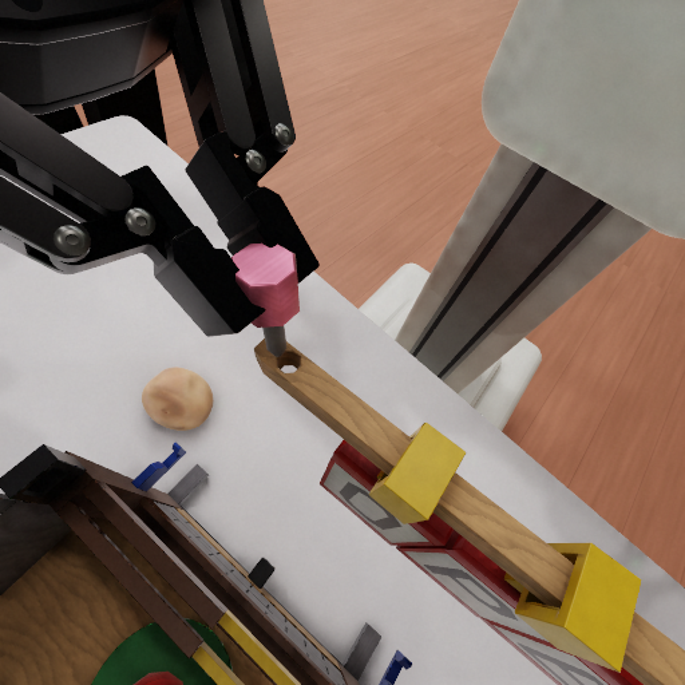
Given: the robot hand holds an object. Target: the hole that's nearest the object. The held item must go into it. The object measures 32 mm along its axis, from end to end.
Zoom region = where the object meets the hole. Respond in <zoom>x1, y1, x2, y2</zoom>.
<zoom>200, 260, 340, 400</zoom>
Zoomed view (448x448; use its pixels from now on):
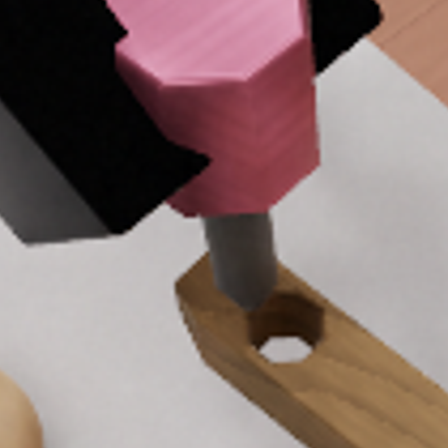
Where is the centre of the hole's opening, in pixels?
(285, 327)
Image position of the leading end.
(251, 301)
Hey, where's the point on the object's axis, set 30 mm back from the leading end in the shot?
(206, 32)
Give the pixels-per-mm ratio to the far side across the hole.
10.6
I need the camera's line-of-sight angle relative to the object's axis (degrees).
35°
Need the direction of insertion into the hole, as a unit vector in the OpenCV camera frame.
[-0.14, 0.48, 0.86]
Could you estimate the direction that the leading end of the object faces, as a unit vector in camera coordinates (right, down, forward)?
[-0.05, 0.59, 0.81]
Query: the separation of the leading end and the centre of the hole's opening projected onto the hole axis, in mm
2 mm
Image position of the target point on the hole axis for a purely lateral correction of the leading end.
(286, 315)
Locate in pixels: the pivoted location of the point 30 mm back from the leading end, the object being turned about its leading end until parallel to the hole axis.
(244, 78)
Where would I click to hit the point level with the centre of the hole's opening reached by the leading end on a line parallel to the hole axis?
(251, 313)
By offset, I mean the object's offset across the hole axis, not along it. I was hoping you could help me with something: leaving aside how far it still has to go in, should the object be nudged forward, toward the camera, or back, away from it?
forward
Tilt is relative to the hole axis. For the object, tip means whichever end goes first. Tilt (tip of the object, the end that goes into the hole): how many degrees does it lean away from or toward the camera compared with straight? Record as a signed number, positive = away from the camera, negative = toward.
-7°
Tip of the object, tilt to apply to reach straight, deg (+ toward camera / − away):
-7°
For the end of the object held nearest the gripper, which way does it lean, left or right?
left
